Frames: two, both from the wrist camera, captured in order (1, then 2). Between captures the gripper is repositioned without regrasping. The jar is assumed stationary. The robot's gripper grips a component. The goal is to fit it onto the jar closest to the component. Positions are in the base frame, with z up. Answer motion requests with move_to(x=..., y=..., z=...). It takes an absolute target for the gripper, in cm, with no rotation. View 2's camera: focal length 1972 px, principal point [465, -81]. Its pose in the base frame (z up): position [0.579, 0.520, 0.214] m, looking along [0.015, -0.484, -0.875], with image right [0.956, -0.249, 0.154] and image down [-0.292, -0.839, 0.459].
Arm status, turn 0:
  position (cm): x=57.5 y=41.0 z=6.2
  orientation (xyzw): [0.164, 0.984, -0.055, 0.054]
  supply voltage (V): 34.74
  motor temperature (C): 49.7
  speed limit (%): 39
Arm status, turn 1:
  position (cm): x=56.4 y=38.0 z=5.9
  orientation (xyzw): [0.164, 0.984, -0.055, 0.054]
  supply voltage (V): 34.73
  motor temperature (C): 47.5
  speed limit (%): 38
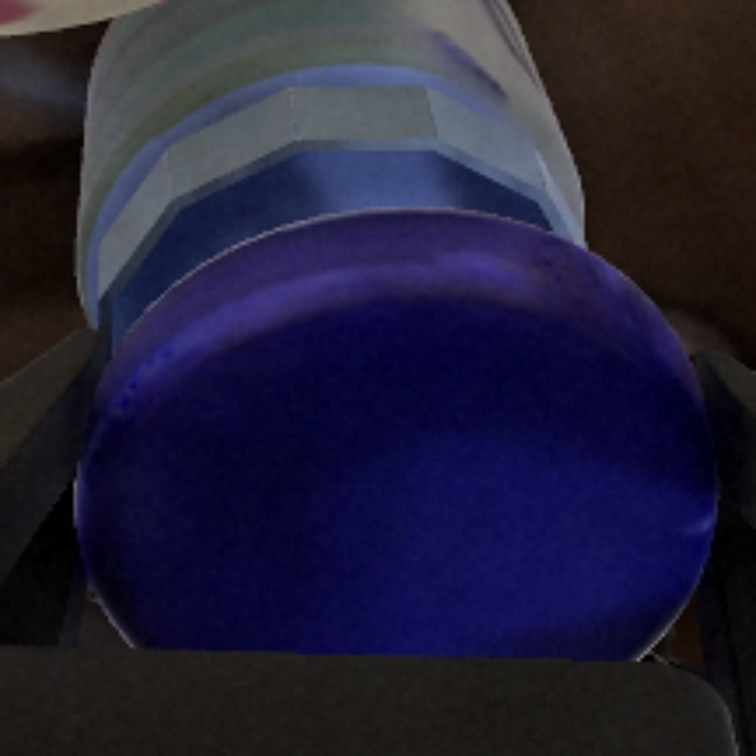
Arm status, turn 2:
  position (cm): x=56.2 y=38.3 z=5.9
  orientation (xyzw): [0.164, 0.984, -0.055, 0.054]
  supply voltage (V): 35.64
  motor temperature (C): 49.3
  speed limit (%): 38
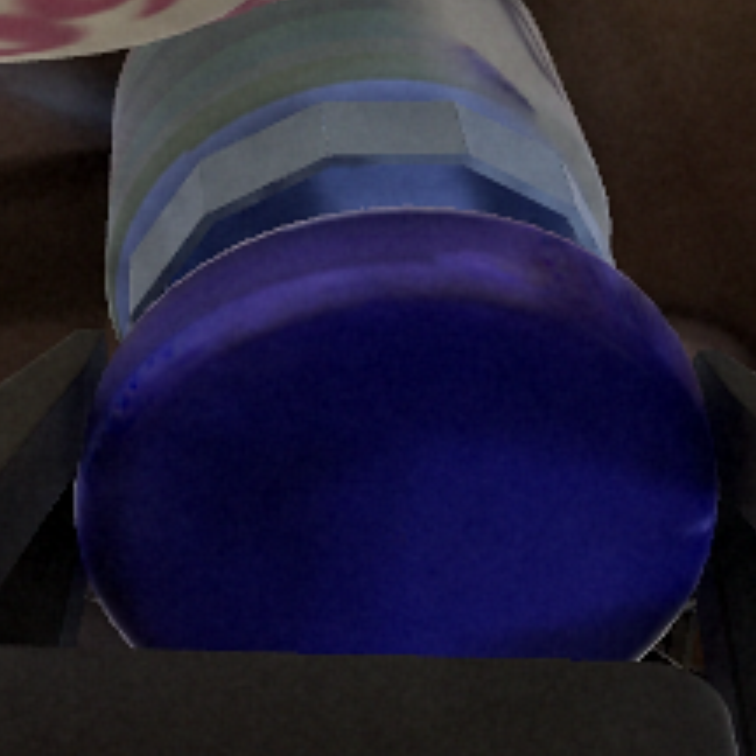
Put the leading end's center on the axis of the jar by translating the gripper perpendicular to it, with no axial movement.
move_to(x=56.1, y=38.0, z=5.9)

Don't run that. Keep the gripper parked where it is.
move_to(x=56.2, y=38.3, z=5.9)

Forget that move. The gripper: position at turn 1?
x=56.4 y=38.0 z=5.9
